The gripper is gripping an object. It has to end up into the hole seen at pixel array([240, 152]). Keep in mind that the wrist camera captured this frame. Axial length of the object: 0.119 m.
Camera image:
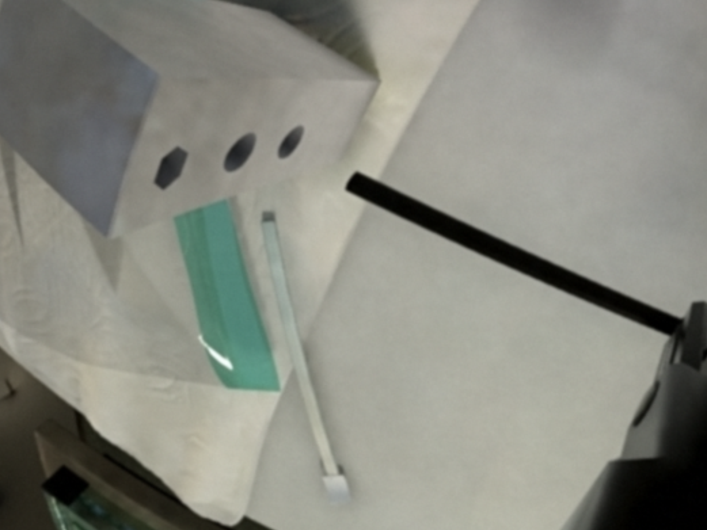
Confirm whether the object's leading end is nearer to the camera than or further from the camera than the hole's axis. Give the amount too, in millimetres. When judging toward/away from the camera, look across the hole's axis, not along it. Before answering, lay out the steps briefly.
Leading end at x=351, y=181, hole at x=240, y=152
Gap along the axis ≈ 21.9 mm
Pushed straight in, it lands at x=253, y=117
Its miss has a component of 7.1 px nearer to the camera
Scale that way ≈ 2.34 px/mm
Offset = 7.1 / 2.34 = 3.0 mm
Final answer: nearer, 3.0 mm

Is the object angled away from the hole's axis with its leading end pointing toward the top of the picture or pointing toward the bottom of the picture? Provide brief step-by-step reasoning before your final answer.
Leading end at x=351, y=181
50 mm back along its center line: x=620, y=304
If it were straight, that would be at x=607, y=331
The difference has a component of 30.2 px toward the top of the picture
At about 5.84 px/mm, that's 30.2 / 5.84 = 5.2 mm
Its rear end leans asin(5.2 / 50) = 6° that way, so its leading end points toward the bottom of the picture
Final answer: down

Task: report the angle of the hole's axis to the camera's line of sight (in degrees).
65°

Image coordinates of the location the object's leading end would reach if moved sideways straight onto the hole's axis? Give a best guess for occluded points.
x=335, y=216
